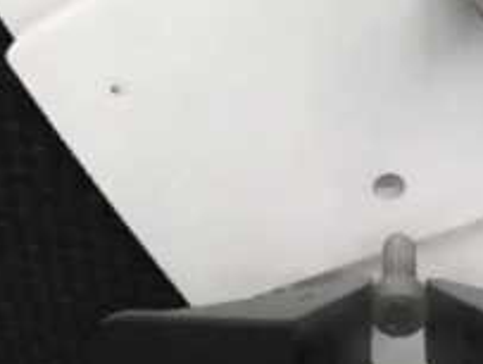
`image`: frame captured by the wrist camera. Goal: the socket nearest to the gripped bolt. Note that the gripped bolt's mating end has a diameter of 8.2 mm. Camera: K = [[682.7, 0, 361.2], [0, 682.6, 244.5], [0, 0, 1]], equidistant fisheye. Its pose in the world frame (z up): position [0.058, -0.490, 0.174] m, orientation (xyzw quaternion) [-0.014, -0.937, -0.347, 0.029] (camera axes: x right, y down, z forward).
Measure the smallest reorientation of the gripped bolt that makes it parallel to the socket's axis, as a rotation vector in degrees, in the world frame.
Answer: [-8, -6, 0]

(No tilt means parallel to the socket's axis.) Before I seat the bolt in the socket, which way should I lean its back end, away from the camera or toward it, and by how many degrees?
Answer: Away from the camera, by 8.5 degrees.

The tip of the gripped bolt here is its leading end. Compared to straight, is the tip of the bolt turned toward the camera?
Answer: No

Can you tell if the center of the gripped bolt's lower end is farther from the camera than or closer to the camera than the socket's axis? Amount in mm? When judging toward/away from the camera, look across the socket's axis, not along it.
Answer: 2 mm farther

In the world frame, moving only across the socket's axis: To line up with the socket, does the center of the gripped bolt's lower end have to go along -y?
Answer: Yes

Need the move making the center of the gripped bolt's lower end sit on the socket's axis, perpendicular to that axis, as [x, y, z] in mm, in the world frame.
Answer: [0.5, -1.8, 0.0]

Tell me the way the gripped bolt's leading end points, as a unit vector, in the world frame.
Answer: [-0.11, 0.13, -0.98]

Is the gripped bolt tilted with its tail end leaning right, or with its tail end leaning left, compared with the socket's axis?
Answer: Left

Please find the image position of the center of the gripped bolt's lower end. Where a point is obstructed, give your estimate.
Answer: (399, 246)

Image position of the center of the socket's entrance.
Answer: (389, 187)

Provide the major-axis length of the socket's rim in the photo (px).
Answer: 32

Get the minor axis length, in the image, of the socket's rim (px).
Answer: 26

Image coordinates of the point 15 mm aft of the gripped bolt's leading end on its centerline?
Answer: (399, 281)

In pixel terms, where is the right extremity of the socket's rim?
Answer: (405, 184)

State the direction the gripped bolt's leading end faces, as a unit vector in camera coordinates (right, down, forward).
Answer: [0.05, -0.55, 0.84]

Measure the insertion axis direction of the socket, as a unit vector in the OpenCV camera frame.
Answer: [-0.06, -0.65, 0.76]

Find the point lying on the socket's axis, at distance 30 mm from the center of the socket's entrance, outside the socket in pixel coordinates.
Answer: (400, 258)

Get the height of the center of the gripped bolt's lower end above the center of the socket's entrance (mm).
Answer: 23

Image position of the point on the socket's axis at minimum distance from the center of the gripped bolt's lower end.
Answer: (397, 241)

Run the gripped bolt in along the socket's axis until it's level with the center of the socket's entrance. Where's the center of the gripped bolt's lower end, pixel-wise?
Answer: (390, 192)
